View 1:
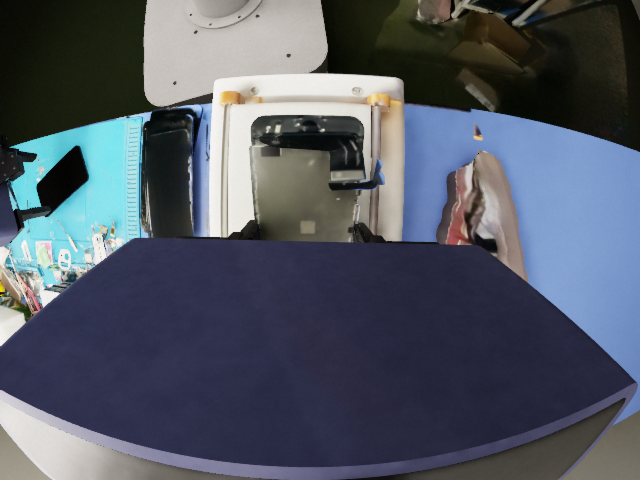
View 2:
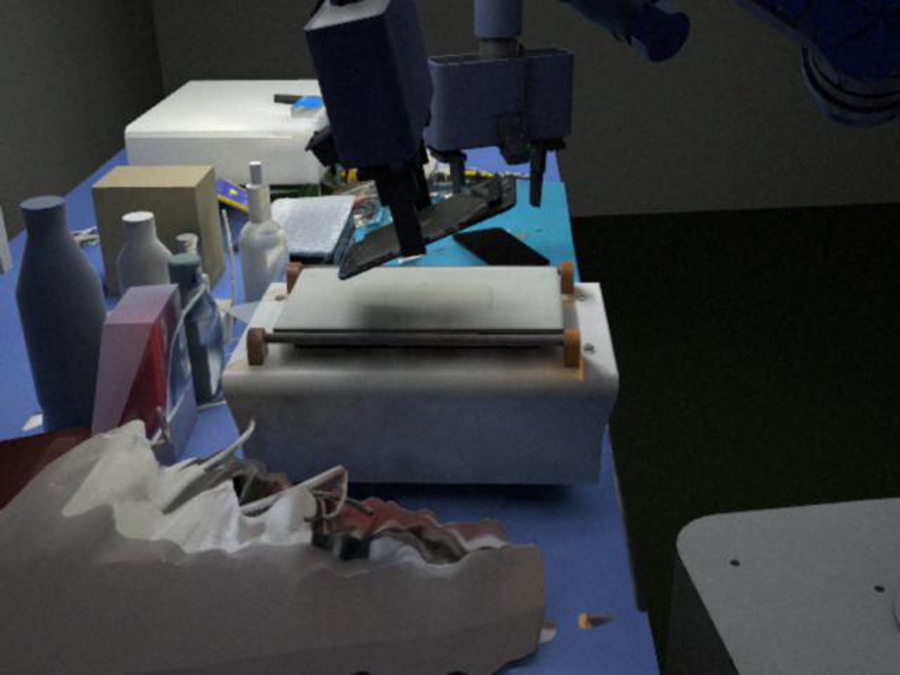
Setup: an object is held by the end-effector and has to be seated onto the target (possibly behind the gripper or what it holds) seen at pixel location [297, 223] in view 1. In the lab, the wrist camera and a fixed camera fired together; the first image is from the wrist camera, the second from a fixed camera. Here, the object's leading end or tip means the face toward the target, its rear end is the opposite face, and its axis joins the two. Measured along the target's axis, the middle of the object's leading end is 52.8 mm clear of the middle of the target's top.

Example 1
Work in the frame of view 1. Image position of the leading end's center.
(306, 223)
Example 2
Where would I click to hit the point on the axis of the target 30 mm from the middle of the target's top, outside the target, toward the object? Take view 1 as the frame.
(293, 227)
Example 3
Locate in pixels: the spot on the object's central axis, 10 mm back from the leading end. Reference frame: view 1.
(306, 232)
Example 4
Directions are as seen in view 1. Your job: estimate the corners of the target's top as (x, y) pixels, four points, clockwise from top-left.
(230, 104), (371, 103), (363, 338), (233, 333)
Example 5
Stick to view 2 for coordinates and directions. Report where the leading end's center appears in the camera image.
(428, 229)
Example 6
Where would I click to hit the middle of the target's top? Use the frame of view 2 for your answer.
(423, 295)
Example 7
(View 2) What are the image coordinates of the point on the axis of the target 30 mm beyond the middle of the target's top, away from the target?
(422, 255)
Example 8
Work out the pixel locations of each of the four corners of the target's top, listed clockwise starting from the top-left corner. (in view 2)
(301, 266), (558, 266), (566, 329), (271, 328)
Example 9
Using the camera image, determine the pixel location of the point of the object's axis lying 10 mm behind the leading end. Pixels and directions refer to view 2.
(421, 216)
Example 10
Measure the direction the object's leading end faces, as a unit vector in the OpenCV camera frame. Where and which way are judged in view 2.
[0.43, 0.80, 0.41]
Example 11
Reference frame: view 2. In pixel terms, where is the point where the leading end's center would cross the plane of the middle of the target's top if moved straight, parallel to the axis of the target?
(430, 301)
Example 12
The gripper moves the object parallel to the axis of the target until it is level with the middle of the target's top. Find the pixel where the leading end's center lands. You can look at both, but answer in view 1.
(310, 216)
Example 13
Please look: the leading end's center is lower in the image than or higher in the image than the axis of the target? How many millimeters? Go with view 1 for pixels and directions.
5.3 mm higher
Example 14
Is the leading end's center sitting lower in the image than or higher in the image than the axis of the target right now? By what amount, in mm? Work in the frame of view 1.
5.3 mm higher
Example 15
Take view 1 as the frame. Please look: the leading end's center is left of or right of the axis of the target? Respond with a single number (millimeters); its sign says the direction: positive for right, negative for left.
10.8
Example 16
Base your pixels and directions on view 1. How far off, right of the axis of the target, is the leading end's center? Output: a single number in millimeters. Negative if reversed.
10.8
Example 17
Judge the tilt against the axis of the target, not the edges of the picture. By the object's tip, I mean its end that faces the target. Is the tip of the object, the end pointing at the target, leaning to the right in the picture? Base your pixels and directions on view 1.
No
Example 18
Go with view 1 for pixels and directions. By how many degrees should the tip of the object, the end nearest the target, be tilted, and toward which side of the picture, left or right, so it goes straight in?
3° to the right
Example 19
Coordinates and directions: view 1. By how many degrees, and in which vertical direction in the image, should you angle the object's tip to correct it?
25° down
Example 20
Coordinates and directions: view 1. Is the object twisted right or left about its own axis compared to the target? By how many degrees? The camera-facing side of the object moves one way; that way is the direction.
1 deg right
